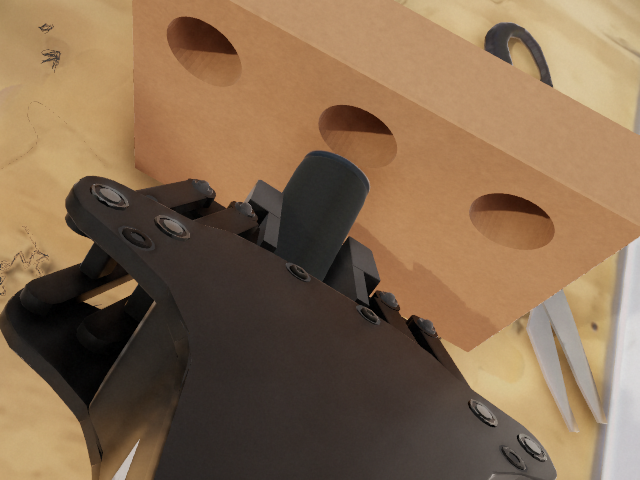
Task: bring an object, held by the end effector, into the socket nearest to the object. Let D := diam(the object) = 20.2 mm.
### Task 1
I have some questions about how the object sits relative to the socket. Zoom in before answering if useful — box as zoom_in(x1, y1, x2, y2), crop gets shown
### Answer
zoom_in(220, 30, 470, 280)
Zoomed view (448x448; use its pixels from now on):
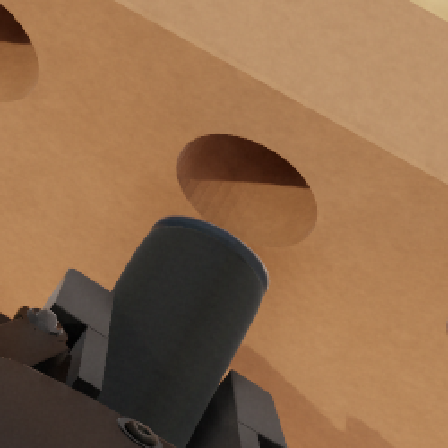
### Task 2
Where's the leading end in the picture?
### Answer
[210, 256]
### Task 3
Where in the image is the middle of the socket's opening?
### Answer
[245, 193]
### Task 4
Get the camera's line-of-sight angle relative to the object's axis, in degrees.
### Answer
64°
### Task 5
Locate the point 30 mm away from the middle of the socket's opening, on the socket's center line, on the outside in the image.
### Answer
[159, 341]
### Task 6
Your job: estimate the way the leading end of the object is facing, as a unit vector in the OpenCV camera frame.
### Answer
[0.45, -0.82, 0.36]
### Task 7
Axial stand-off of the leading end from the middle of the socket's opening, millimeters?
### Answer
11.7 mm
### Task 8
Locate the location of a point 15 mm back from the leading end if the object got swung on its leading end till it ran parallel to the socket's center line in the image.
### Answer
[167, 332]
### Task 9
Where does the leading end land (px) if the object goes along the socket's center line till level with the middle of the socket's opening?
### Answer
[242, 201]
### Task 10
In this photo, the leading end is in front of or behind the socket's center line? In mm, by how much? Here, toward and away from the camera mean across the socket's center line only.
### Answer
Behind, 2.3 mm
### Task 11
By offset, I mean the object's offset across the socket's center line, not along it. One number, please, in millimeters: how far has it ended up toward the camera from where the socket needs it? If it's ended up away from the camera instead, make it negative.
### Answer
-2.3 mm
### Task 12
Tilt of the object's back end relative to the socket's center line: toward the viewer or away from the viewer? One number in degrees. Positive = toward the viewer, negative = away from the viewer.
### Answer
-8
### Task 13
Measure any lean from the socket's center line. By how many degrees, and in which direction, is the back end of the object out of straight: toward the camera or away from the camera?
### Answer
8°, away from the camera
